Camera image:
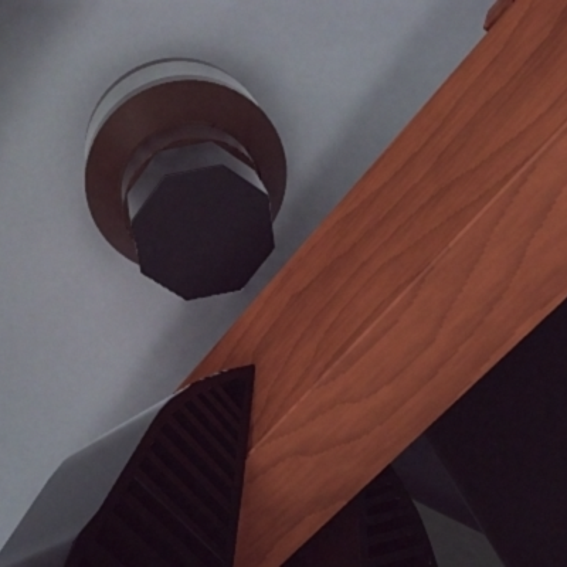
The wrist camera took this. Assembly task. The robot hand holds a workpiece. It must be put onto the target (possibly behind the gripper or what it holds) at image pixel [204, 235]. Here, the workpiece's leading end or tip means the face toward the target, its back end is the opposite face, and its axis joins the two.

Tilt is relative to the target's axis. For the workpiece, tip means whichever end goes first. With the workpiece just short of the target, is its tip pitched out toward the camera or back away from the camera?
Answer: Out toward the camera
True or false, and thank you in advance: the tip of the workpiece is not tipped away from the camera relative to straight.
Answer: True
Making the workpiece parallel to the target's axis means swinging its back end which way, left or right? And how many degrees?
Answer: 1° left
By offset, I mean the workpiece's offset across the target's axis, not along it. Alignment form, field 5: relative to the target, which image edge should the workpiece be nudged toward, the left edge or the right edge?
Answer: Right edge
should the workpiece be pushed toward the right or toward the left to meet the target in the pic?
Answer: toward the right
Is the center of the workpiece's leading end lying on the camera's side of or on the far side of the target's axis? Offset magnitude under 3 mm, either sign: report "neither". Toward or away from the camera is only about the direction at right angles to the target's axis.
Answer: Far side
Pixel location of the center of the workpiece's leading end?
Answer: (216, 337)
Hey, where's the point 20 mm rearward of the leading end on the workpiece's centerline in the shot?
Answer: (240, 410)
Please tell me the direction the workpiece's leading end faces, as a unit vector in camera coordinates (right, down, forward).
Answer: [-0.14, -0.55, 0.82]
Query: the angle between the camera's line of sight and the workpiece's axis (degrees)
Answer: 39
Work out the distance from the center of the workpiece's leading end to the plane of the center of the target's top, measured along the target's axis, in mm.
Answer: 32.8
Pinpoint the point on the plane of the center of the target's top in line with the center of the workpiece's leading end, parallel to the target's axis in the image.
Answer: (195, 266)
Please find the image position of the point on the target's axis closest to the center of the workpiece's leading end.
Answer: (226, 302)
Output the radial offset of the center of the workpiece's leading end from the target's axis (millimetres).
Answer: 7.3
